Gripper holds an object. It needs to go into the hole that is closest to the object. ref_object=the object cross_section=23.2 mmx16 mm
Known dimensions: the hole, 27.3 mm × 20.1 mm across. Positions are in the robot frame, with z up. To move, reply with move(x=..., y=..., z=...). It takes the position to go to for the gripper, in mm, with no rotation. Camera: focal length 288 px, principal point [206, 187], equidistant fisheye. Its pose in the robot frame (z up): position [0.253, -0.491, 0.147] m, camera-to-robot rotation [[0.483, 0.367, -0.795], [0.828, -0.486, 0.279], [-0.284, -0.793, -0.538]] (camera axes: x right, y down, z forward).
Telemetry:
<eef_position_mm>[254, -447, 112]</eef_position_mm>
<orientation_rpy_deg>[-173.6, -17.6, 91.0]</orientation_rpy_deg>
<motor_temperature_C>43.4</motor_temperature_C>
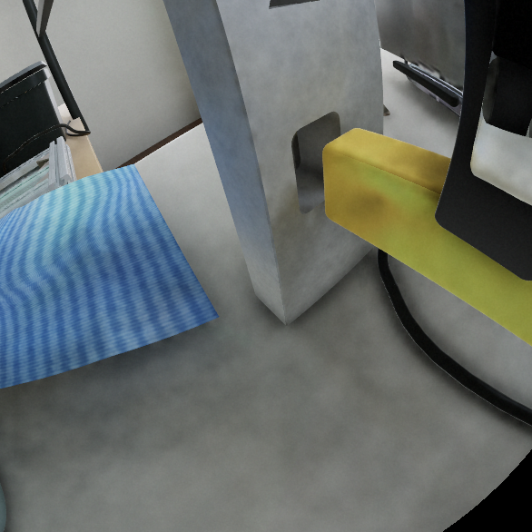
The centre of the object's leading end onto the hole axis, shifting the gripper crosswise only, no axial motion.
move(x=254, y=-447, z=112)
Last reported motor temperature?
43.4 C
